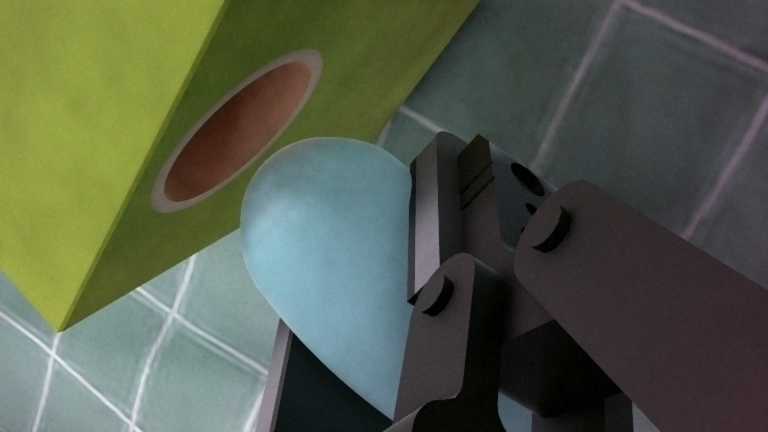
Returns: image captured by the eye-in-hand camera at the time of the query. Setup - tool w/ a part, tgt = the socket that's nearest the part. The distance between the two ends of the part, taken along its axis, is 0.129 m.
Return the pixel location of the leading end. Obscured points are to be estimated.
(267, 162)

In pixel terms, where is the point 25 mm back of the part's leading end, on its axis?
(374, 273)

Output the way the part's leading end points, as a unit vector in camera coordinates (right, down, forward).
[-0.69, -0.71, 0.11]

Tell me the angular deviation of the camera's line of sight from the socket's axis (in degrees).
72

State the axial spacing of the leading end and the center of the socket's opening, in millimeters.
7.4

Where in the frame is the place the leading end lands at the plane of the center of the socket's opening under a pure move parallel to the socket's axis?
(236, 129)

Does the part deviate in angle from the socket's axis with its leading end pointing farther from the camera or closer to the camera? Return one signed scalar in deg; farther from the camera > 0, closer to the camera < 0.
-1

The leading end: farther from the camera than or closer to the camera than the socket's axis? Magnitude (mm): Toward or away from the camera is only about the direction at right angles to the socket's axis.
2.6 mm closer

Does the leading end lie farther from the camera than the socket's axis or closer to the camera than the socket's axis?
closer

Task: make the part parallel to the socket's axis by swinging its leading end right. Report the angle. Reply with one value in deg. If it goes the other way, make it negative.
1

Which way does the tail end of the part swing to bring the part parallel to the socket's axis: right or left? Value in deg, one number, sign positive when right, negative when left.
-1

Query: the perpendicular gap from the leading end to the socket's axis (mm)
2.6
